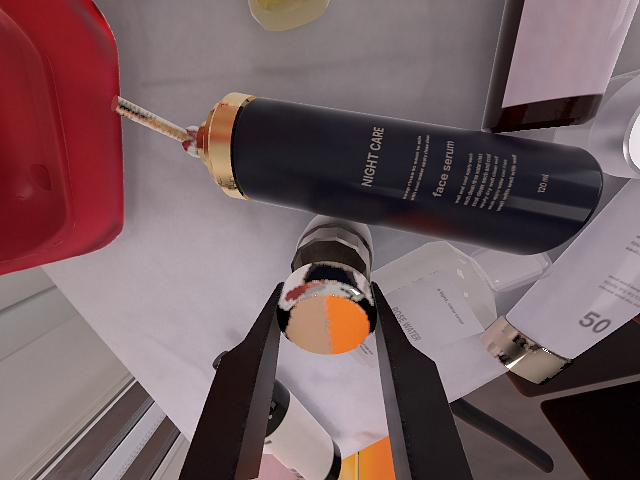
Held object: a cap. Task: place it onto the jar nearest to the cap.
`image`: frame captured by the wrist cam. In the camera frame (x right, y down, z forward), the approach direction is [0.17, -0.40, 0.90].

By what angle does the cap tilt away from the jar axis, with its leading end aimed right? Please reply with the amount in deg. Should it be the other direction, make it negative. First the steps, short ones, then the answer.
Leading end at (326, 299)
10 mm back along its center line: (326, 317)
If it were straight, that would be at (323, 315)
The difference has a component of 3.3 px right
At about 2.52 px/mm, that's 3.3 / 2.52 = 1.3 mm
Its back end leans asin(1.3 / 10) = 7° that way, so its leading end points left
Answer: -7
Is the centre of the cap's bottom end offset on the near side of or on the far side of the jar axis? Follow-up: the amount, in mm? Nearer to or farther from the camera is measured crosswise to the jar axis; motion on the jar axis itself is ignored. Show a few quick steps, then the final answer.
Leading end at (326, 299), jar at (329, 273)
Gap along the axis ≈ 5.1 mm
Pushed straight on, it lands at (328, 291)
Its miss has a component of 17.8 px to the far side
Scale that way ≈ 1.81 px/mm
Offset = 17.8 / 1.81 = 9.8 mm
Answer: 9.8 mm to the far side
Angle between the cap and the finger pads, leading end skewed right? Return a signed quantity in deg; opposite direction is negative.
0
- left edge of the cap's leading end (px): (282, 292)
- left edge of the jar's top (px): (291, 264)
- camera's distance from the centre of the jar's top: 9.3 cm
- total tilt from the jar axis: 8°
